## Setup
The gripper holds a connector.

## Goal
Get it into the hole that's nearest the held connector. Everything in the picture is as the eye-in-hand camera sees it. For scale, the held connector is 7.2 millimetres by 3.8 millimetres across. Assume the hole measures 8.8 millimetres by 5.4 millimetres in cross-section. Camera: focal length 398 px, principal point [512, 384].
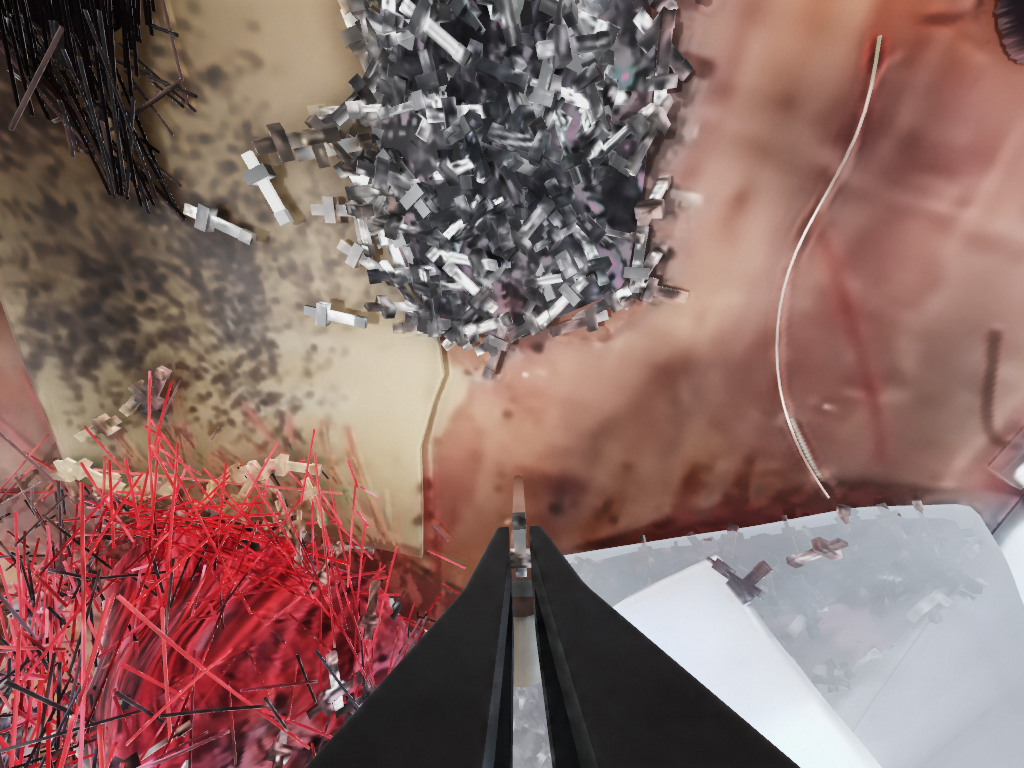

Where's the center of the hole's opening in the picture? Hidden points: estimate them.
[520, 588]

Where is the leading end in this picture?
[521, 575]

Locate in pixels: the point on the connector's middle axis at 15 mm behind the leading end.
[519, 530]

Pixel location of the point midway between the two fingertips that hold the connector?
[520, 544]

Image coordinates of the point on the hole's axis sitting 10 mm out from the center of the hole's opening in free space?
[519, 560]

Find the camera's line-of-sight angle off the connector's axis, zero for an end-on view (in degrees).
44.6°

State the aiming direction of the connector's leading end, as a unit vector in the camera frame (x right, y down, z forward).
[0.04, 0.94, 0.34]

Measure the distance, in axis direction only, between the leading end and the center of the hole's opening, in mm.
2.2 mm

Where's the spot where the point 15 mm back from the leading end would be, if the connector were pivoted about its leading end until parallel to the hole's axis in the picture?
[519, 531]

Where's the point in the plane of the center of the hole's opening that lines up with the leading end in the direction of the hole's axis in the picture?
[521, 581]

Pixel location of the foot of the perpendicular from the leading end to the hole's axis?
[519, 582]

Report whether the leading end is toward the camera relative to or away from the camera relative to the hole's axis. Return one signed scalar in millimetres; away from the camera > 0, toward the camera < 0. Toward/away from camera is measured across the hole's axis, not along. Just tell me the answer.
2.3

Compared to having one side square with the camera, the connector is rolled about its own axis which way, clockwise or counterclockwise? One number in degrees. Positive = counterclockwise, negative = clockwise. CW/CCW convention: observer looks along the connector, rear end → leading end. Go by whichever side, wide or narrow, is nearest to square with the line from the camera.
0.1

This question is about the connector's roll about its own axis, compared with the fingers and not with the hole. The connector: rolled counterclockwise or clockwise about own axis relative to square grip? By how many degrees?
Clockwise, 0.9°

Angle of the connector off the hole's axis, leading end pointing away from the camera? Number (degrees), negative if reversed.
-1.5
